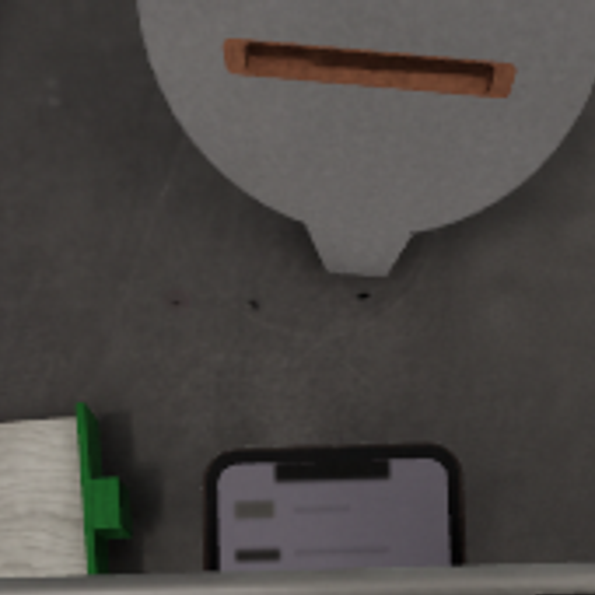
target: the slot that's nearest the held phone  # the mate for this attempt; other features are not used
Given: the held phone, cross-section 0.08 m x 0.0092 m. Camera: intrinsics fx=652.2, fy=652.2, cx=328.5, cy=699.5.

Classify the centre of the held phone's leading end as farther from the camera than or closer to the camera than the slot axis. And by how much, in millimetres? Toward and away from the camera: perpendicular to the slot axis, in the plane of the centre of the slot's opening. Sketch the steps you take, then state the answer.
Leading end at (331, 448), slot at (368, 68)
Gap along the axis ≈ 127.4 mm
Pushed straight in, it lands at (368, 54)
Its miss has a component of 14.5 px closer to the camera
Scale that way ≈ 3.17 px/mm
Offset = 14.5 / 3.17 = 4.6 mm
Answer: 4.6 mm closer

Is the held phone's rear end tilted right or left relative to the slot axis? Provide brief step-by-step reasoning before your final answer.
Leading end at (331, 448)
30 mm back along its center line: (334, 544)
If it were straight, that would be at (322, 544)
The difference has a component of 11.3 px right
At about 3.25 px/mm, that's 11.3 / 3.25 = 3.5 mm
Its rear end leans asin(3.5 / 30) = 7° that way, so its leading end points left
Answer: right

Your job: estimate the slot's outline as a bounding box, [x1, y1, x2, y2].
[245, 44, 494, 93]

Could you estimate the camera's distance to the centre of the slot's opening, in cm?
29.4 cm

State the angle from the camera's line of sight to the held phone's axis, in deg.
66

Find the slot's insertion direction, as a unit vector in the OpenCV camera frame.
[0.09, -1.00, 0.04]

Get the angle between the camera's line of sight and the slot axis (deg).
44
